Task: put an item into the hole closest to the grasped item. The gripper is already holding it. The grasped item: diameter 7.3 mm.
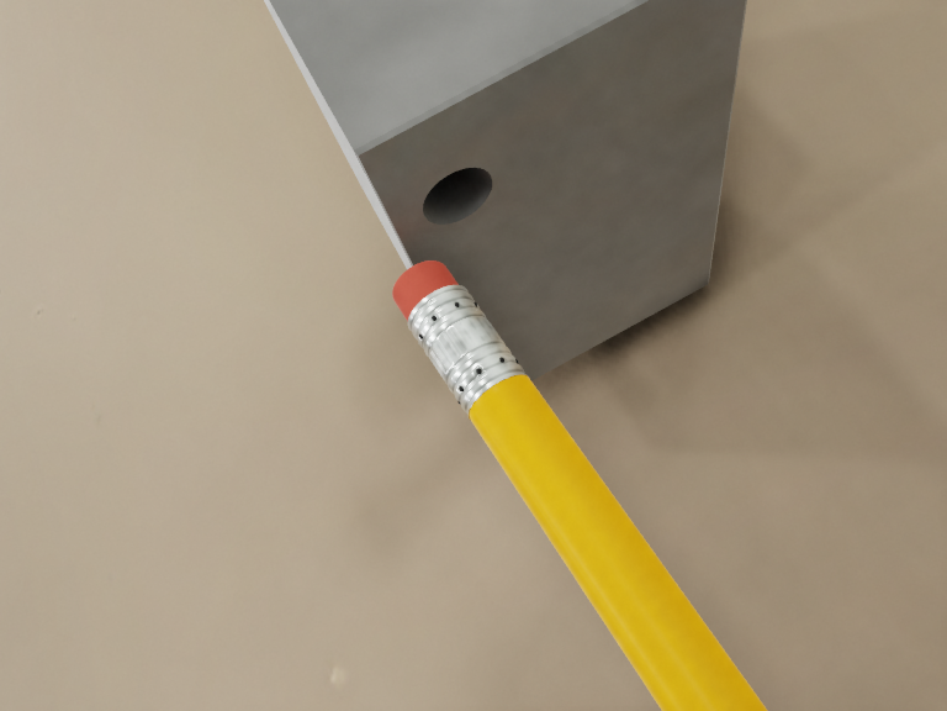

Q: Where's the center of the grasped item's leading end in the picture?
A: (416, 279)

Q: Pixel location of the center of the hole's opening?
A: (458, 196)

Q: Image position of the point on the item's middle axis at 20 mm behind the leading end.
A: (516, 424)

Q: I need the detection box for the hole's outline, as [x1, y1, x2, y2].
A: [423, 167, 492, 224]

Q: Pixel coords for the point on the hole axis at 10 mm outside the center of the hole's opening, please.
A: (499, 264)

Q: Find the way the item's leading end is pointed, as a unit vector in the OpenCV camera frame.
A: [-0.51, -0.74, 0.43]

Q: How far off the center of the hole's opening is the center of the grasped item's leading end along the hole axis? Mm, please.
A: 6.3 mm

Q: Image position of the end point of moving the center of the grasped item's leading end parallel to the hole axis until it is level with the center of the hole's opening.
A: (393, 236)

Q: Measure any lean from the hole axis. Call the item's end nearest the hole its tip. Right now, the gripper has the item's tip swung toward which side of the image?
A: Left

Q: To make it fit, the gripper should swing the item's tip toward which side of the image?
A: Right

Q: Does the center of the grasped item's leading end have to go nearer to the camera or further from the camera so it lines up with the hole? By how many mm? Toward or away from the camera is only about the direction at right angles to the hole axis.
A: 0.3 mm nearer

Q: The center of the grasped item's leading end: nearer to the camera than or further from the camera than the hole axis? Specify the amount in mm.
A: 0.3 mm further

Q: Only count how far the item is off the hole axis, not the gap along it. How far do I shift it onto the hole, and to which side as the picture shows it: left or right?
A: 8.3 mm to the right

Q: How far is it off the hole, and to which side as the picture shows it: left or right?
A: 8.3 mm to the left
